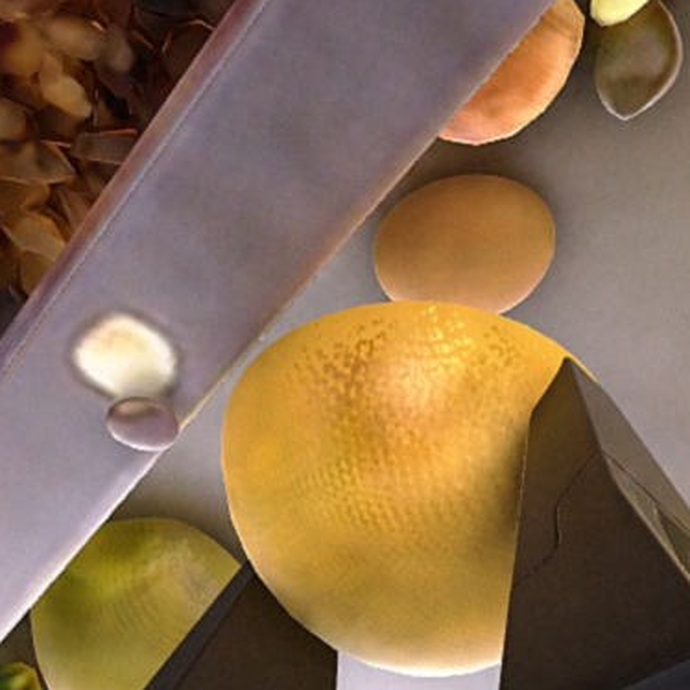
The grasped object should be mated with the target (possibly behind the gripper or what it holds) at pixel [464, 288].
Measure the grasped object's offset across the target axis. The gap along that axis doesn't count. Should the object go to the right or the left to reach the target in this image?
The right
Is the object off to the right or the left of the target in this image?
The left
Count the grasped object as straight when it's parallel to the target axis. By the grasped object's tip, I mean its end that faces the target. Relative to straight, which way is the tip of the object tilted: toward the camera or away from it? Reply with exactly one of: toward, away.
toward
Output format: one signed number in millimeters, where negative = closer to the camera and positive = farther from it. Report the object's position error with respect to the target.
4
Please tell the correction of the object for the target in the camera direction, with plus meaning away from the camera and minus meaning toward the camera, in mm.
-4 mm
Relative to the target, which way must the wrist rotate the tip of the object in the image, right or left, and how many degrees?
Right, 3.1 degrees
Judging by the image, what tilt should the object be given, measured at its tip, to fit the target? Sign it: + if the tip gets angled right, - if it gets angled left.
3.1°
